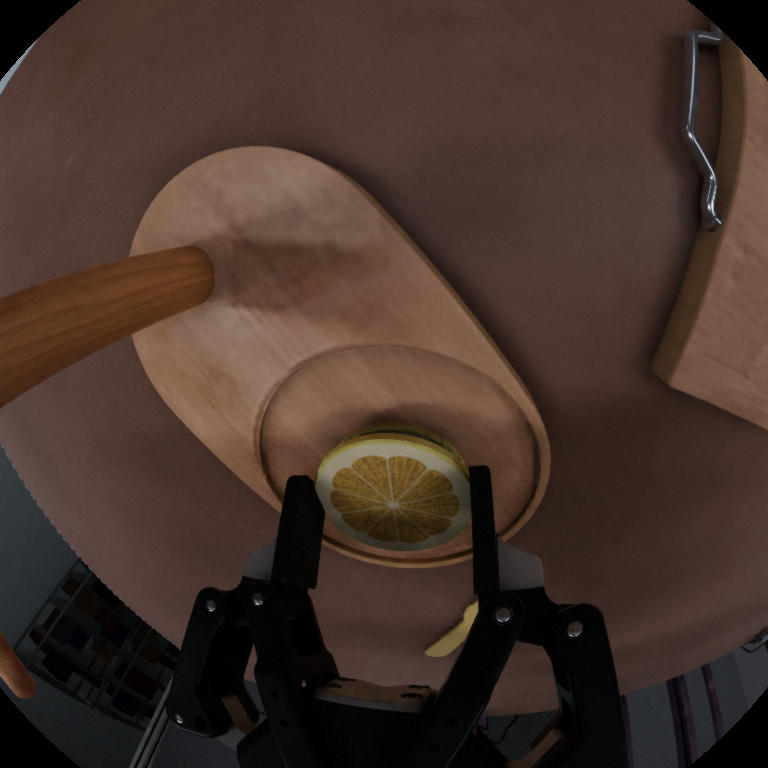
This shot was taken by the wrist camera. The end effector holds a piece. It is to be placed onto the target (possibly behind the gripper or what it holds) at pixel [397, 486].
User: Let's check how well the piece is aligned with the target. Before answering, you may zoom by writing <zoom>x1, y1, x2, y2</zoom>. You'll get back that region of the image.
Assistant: <zoom>260, 340, 510, 590</zoom>
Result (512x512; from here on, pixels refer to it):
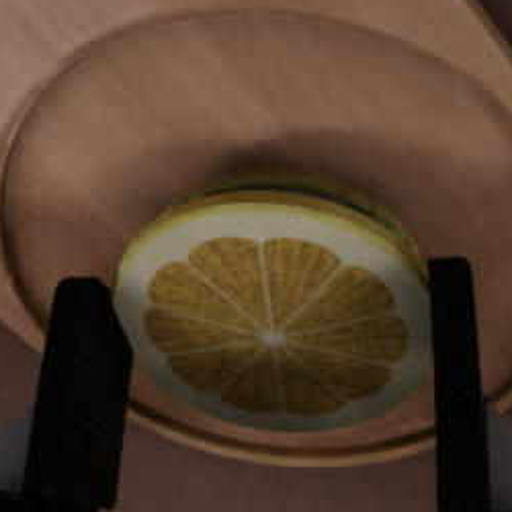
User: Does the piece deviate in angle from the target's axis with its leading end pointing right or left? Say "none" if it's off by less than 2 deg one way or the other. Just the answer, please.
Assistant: none
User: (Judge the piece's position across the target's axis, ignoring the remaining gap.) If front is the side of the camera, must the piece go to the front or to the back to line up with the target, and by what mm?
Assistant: To the back, 8.9 mm.
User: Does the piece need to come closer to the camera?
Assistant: No.
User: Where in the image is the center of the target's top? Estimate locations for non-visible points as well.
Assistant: (280, 299)
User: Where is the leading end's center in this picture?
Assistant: (276, 321)
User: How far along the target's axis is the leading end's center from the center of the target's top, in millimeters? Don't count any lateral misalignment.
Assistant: 14.6 mm
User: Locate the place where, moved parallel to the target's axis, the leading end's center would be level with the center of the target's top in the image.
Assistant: (286, 267)
